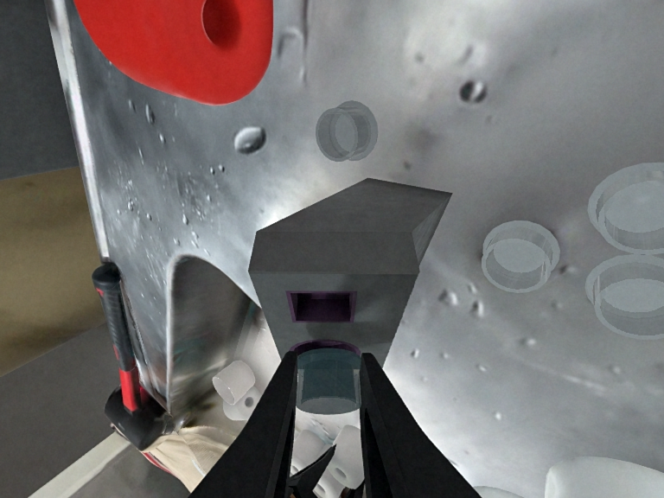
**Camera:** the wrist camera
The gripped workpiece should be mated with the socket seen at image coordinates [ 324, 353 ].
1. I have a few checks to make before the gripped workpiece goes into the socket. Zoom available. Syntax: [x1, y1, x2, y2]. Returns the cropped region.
[230, 270, 390, 430]
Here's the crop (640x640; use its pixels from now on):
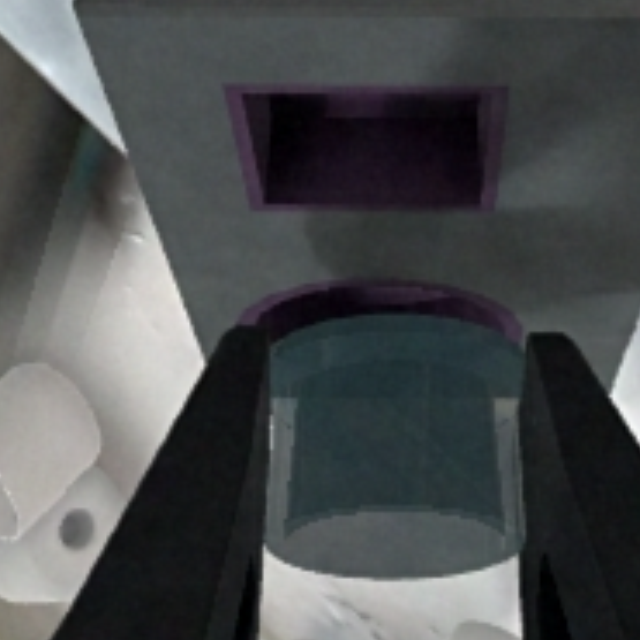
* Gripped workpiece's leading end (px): [395, 371]

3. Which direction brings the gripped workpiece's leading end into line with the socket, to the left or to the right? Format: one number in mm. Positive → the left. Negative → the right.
1
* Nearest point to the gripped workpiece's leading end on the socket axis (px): [377, 430]
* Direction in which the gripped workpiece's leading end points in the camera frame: [-0.01, -0.75, 0.67]
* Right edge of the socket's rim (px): [506, 336]
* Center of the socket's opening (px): [379, 335]

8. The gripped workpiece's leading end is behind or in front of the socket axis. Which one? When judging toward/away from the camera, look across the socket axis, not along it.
In front

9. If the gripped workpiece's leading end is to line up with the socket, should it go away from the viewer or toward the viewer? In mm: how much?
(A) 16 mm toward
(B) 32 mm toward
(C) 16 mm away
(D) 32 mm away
C
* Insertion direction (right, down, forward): [0.00, -0.78, 0.63]
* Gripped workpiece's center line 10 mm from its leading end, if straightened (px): [393, 504]
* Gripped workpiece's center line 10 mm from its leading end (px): [395, 502]

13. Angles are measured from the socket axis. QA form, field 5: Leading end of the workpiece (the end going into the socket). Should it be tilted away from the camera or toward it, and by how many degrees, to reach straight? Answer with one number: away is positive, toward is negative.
-3°

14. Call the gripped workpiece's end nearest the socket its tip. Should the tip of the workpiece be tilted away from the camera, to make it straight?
No
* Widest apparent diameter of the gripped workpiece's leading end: 284 px
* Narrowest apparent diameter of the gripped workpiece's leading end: 111 px
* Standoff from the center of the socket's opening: 9 mm
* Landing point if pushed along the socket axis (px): [396, 268]
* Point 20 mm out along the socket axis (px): [374, 567]
